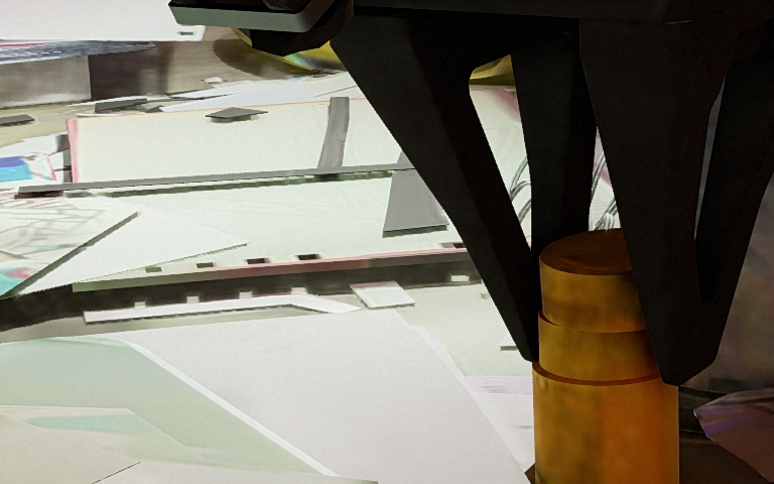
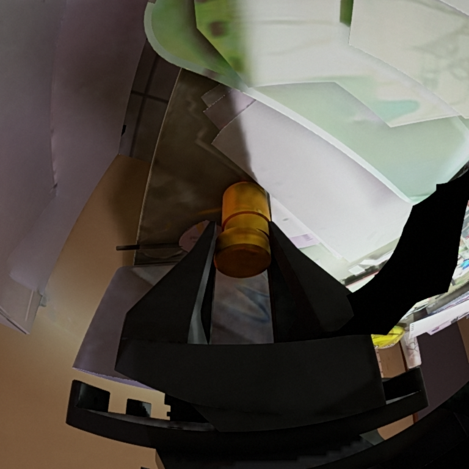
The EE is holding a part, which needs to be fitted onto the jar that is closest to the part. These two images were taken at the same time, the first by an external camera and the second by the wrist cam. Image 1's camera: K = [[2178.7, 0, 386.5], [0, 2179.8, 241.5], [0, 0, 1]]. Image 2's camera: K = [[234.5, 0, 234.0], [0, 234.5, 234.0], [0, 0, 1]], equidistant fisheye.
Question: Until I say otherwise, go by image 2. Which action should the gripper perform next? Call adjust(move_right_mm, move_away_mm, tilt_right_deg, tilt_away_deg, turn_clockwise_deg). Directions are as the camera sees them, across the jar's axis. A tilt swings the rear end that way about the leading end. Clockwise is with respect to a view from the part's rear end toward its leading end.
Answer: adjust(3.0, -0.5, -1, 4, 0)
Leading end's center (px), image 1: (618,306)
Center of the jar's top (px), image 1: (603,311)
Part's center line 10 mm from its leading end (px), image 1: (615,255)
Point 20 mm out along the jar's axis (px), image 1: (601,207)
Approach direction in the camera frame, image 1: [0.05, 0.97, 0.25]
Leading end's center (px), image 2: (241,246)
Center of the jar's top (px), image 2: (247,243)
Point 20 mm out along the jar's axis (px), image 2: (249,276)
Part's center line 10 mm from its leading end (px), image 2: (242,261)
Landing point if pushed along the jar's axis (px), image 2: (241,244)
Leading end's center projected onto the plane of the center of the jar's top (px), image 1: (618,312)
